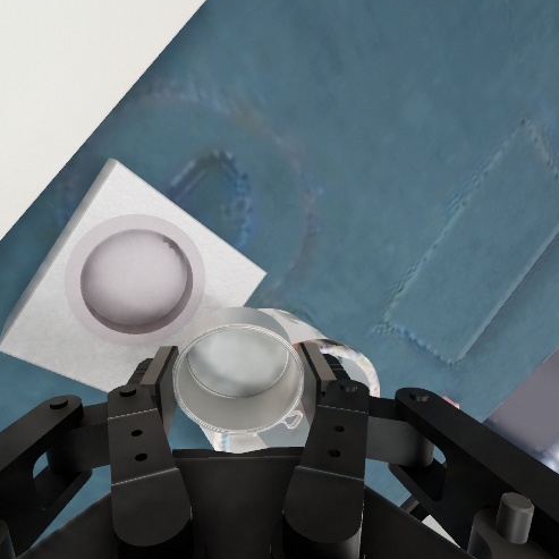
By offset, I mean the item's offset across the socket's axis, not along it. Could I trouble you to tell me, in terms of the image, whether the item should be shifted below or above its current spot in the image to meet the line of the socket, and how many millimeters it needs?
Above, 25 mm
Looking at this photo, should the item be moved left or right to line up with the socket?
It should be moved left.
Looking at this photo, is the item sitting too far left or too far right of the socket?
It's sitting too far right.
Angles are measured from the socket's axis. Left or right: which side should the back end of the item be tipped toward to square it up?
Right
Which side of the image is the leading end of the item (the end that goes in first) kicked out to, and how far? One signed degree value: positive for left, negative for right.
-21.2°
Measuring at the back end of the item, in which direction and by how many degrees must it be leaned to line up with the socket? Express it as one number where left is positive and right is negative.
-21.2°
